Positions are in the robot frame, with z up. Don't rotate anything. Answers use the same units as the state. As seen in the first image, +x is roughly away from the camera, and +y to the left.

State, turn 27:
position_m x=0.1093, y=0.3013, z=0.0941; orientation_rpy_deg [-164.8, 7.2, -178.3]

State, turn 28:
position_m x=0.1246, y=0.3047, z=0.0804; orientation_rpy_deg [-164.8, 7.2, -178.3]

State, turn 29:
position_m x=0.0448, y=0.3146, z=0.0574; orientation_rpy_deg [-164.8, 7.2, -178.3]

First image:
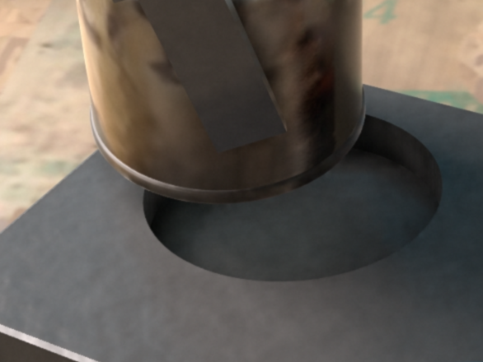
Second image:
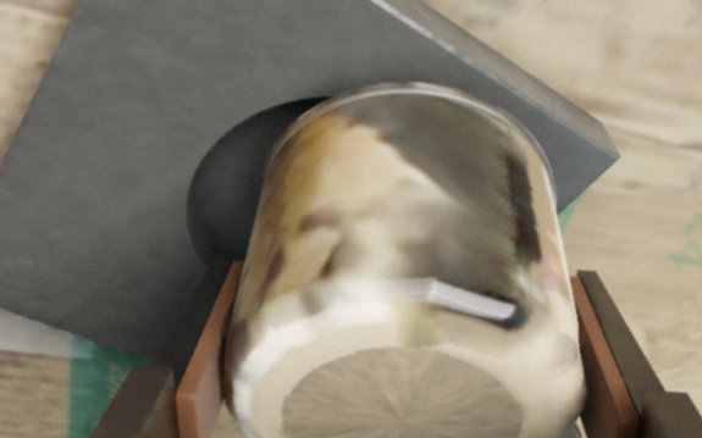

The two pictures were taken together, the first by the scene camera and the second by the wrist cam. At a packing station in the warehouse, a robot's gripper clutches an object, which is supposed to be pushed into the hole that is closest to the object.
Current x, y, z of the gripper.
x=0.0448, y=0.3146, z=0.0574
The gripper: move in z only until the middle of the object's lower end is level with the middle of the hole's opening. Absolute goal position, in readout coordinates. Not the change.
x=0.0448, y=0.3146, z=0.0461
